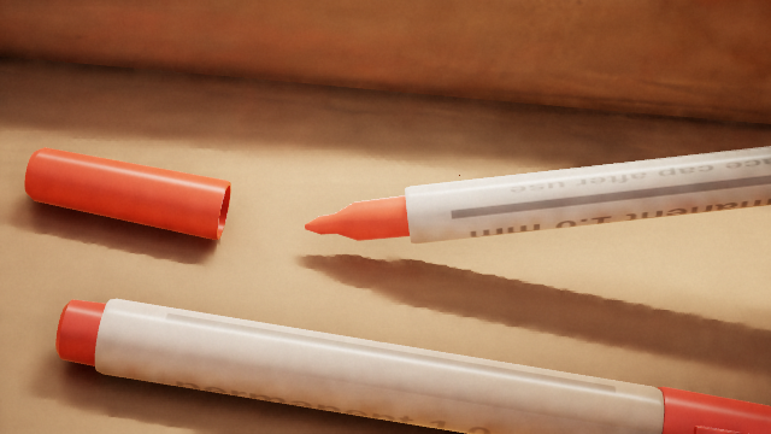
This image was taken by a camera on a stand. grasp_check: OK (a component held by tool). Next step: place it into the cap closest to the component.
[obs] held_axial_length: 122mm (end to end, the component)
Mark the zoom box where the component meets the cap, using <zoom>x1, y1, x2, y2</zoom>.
<zoom>140, 40, 430, 330</zoom>
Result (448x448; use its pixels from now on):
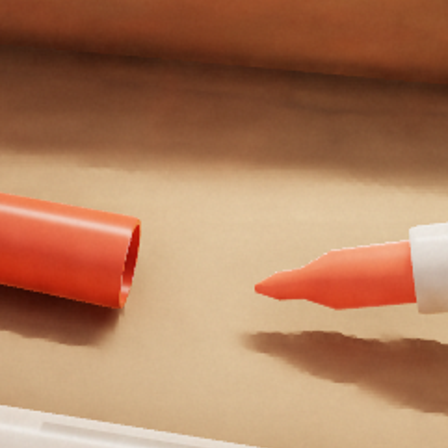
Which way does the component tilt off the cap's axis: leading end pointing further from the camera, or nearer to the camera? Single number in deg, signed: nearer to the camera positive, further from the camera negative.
-2
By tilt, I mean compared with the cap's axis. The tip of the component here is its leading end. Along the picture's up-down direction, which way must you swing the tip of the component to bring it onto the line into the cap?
Upward
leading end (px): (255, 288)
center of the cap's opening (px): (130, 263)
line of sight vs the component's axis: 84 degrees
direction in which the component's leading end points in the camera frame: [-0.99, 0.11, 0.05]
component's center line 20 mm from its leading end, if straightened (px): (411, 320)
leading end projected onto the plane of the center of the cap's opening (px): (130, 264)
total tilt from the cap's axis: 18 degrees
